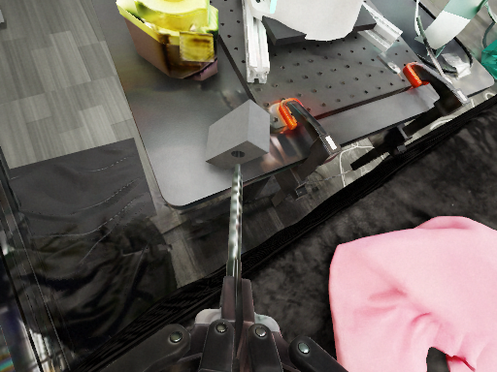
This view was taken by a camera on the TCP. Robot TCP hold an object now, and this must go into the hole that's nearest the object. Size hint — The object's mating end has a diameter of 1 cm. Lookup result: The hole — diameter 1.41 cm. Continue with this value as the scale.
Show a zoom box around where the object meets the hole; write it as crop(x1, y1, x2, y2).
crop(190, 110, 290, 210)
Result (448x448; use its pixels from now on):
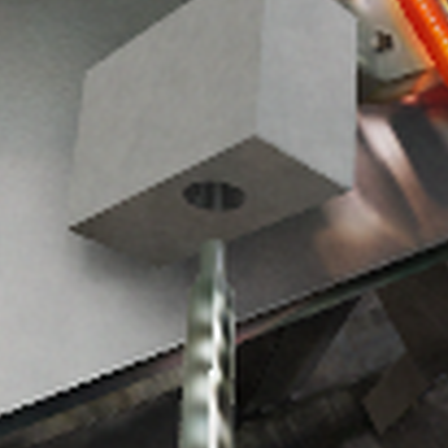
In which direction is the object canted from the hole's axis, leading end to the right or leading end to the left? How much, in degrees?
Left, 2°
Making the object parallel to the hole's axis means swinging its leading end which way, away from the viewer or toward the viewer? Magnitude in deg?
Toward, 15°
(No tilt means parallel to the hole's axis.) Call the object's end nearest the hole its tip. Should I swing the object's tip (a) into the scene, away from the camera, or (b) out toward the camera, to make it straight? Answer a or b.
b
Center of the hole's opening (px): [214, 196]
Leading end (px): [213, 248]
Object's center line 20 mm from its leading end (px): [210, 320]
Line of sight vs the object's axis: 50°
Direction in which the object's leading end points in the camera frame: [0.00, -0.82, 0.57]
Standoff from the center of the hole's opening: 11 mm
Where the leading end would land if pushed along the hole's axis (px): [216, 204]
